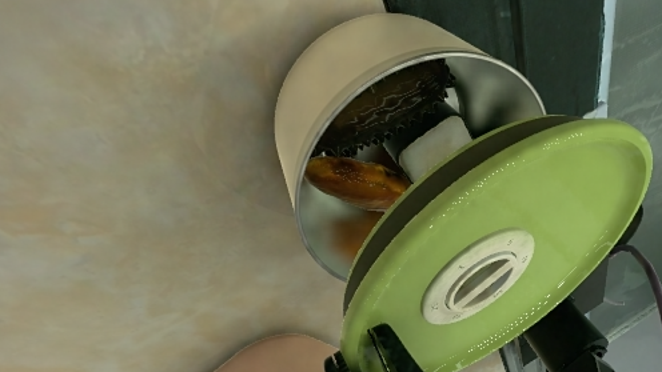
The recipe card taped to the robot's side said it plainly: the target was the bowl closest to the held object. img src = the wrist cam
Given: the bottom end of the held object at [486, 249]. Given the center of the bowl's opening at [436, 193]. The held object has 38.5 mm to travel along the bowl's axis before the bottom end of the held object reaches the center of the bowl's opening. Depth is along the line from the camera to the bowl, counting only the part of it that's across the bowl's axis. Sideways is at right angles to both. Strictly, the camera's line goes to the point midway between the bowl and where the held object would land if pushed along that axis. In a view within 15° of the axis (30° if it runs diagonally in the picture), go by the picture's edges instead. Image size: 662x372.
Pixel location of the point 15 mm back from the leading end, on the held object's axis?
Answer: [512, 280]
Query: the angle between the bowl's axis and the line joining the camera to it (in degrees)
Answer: 44 degrees
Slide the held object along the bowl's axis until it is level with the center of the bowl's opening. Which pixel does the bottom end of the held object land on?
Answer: [439, 192]
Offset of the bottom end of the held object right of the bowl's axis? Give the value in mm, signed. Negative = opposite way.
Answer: 1.3
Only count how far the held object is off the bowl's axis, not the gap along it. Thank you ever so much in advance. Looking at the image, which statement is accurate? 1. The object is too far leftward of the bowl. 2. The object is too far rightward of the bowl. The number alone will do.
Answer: 2
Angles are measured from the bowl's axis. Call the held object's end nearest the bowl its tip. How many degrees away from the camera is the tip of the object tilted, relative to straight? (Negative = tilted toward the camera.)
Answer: -9°
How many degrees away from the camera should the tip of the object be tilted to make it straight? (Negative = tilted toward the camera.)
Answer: 9°
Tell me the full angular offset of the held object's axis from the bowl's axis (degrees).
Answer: 9 degrees
